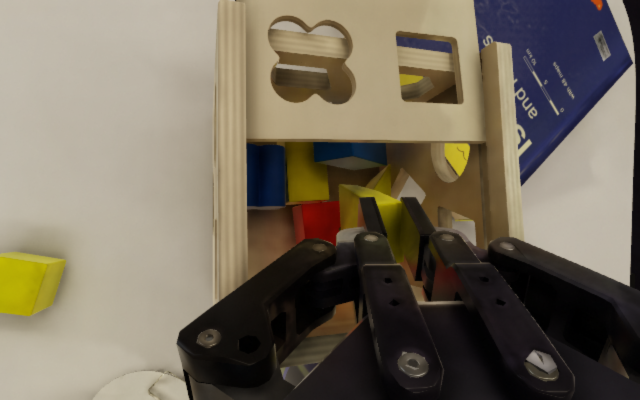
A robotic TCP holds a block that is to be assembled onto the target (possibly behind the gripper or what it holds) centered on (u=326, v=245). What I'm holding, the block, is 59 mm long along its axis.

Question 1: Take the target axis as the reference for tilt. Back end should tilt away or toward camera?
away
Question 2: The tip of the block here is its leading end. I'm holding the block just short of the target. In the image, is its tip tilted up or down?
Up
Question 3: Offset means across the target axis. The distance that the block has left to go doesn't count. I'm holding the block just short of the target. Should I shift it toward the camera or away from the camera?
I should shift it toward the camera.
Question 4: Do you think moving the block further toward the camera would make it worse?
No
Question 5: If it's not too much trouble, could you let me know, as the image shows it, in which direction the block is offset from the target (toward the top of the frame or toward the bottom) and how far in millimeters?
Toward the top of the frame, 24.6 mm
